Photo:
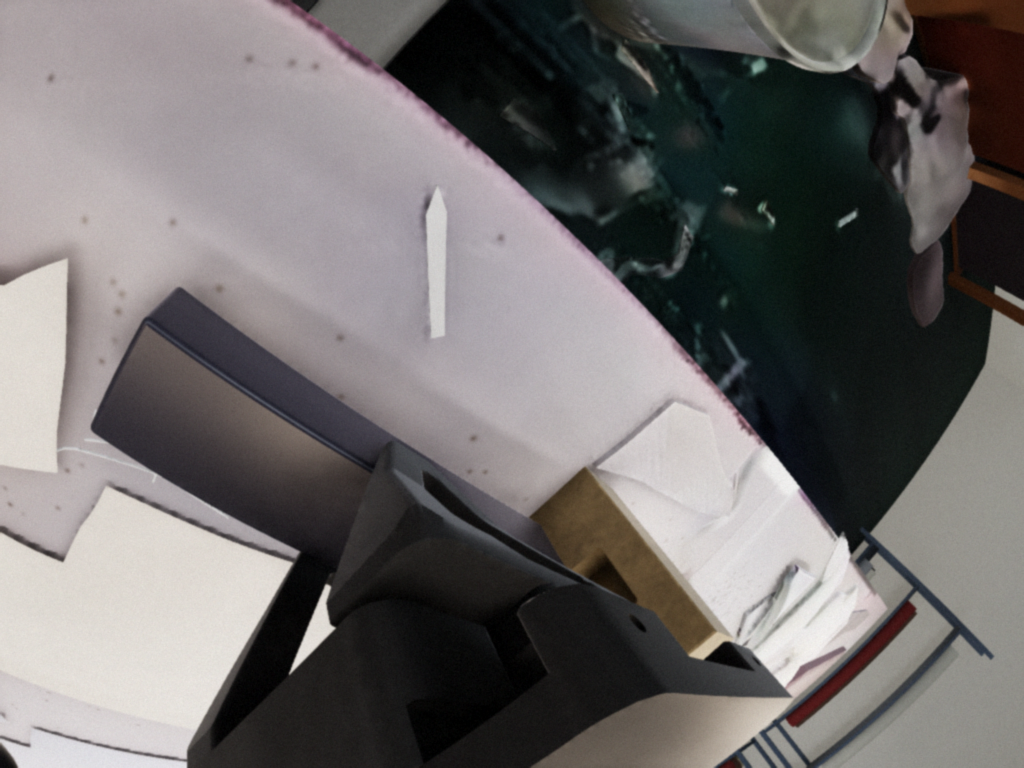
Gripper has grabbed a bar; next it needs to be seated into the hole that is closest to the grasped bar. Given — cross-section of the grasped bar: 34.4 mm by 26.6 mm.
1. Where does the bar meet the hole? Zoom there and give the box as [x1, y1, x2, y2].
[200, 228, 740, 768]
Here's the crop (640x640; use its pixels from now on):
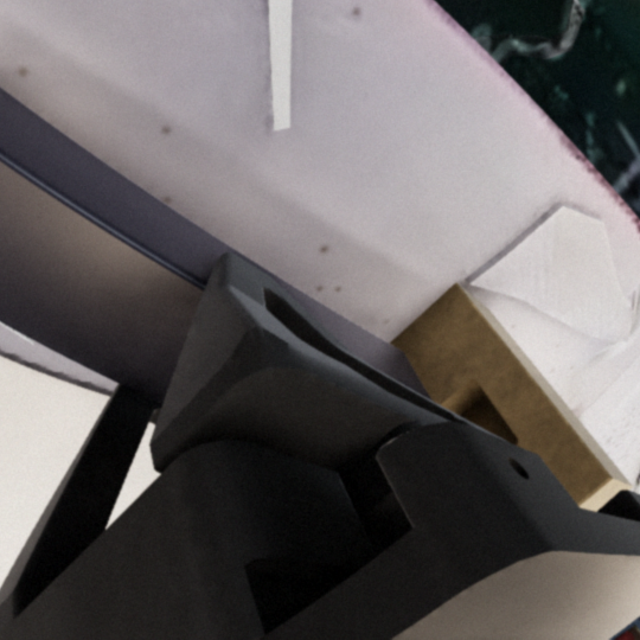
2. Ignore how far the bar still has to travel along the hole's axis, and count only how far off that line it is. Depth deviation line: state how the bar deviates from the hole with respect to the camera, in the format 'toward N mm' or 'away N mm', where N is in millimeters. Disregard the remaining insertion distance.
away 19.4 mm
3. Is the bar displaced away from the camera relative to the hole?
Yes
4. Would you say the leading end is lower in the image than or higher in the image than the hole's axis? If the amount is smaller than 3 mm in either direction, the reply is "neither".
neither
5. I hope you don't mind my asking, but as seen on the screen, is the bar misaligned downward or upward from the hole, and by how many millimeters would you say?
Upward, 0.7 mm
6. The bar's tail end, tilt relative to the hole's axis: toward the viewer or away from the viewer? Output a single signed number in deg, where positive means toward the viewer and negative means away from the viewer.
-6.3
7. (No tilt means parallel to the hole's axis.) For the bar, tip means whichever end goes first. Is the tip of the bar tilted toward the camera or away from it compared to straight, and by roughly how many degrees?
Toward the camera, 6.3°
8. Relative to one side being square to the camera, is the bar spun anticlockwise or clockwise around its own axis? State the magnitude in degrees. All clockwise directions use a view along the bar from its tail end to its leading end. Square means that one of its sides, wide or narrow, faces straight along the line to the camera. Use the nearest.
clockwise, 30.9°
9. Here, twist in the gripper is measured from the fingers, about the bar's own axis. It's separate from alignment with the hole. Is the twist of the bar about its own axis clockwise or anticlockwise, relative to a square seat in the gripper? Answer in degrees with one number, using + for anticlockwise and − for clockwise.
-2.0
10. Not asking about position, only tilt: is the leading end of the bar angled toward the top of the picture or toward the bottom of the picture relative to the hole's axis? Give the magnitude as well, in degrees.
down, 0.9°
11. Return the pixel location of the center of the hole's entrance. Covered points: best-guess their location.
(452, 444)
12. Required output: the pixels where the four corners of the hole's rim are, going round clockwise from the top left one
(391, 445), (473, 376), (520, 442), (428, 512)
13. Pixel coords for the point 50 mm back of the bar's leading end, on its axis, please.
(257, 355)
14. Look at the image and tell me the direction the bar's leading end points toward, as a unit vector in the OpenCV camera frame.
[0.65, 0.54, 0.53]
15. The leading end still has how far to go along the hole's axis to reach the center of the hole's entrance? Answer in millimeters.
13.4 mm
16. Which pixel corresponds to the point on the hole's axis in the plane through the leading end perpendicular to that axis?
(429, 436)
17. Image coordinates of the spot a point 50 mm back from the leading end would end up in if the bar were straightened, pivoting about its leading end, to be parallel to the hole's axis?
(267, 363)
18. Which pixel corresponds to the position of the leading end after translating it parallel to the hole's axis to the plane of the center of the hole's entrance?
(405, 424)
